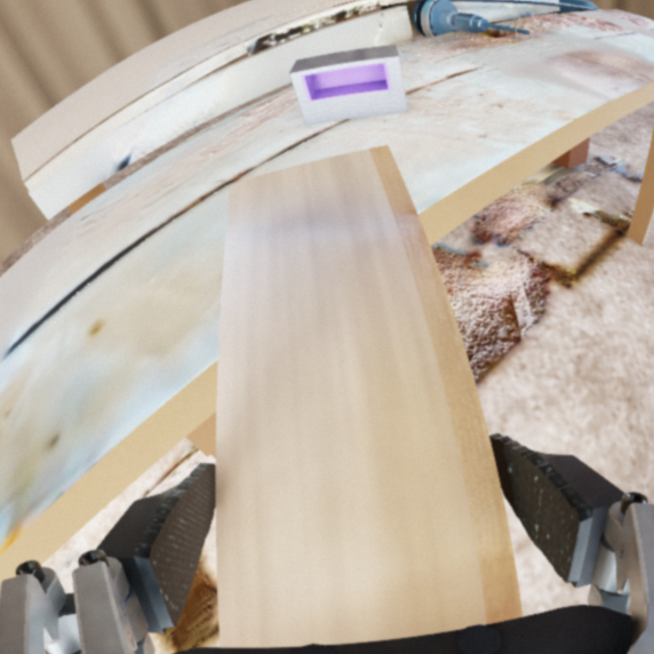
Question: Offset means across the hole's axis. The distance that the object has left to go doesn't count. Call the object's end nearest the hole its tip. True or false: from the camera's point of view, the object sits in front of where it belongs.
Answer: True

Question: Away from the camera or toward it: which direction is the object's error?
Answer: Toward the camera.

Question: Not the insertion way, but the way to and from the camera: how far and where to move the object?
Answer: 23.7 mm farther from the camera

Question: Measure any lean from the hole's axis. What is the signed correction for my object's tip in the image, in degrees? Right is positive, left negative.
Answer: 11°

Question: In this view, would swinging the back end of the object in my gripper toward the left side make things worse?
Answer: No

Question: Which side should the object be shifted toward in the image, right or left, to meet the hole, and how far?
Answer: Right, 9.7 mm

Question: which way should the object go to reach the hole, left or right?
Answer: right
